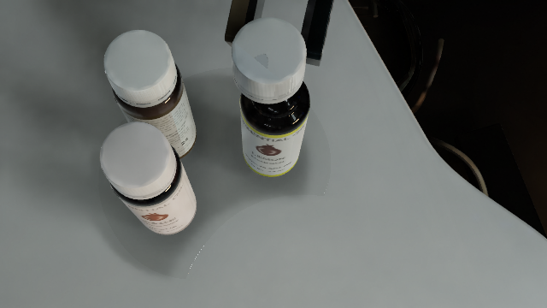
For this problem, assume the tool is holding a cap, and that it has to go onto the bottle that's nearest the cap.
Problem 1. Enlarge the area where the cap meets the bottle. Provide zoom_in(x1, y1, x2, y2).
zoom_in(200, 20, 330, 150)
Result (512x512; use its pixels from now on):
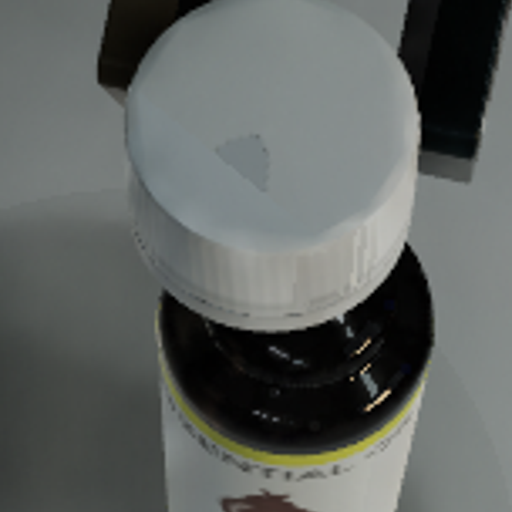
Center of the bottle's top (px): [300, 275]
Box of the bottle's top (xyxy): [202, 184, 398, 367]
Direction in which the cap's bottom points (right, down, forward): [-0.02, 0.31, 0.95]
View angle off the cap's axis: 25.3°
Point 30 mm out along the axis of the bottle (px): [313, 112]
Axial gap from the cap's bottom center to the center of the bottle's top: 15 mm
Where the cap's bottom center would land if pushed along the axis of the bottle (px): [266, 274]
